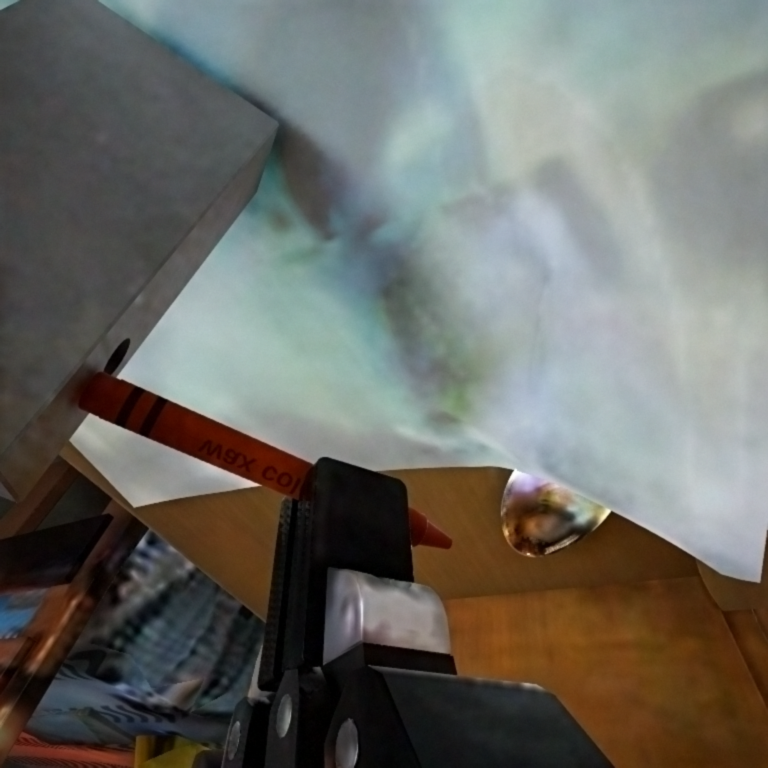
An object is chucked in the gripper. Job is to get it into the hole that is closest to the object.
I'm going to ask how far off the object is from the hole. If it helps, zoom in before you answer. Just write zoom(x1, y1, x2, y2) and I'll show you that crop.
zoom(0, 270, 330, 600)
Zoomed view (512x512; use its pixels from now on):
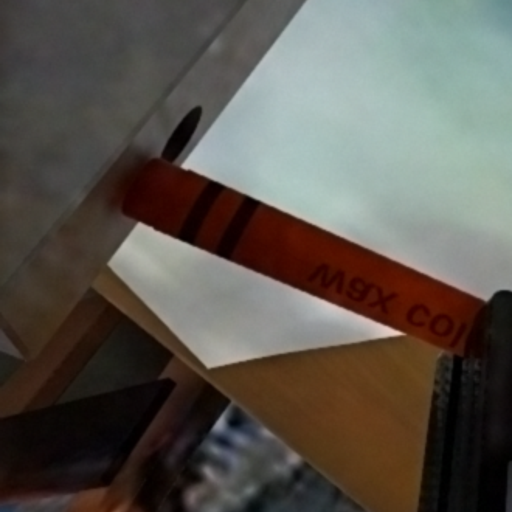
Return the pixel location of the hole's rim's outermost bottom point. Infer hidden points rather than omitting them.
(159, 170)
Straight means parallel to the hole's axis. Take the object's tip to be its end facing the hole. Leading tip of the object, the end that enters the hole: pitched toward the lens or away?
Toward the lens
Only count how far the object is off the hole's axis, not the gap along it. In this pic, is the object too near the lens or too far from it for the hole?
Too near
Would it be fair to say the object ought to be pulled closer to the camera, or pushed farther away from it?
pushed
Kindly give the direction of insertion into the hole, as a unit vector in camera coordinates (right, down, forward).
[-0.85, -0.48, -0.24]
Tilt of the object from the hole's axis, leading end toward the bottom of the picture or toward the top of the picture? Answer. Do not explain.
down
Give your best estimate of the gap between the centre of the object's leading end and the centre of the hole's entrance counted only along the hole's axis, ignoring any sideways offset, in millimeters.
0.4
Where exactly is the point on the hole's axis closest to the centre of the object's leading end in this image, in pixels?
(183, 139)
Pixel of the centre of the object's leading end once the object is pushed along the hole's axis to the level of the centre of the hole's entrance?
(134, 182)
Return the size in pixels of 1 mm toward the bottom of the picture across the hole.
7.9
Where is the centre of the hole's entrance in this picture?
(180, 138)
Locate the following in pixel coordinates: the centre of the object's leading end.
(137, 184)
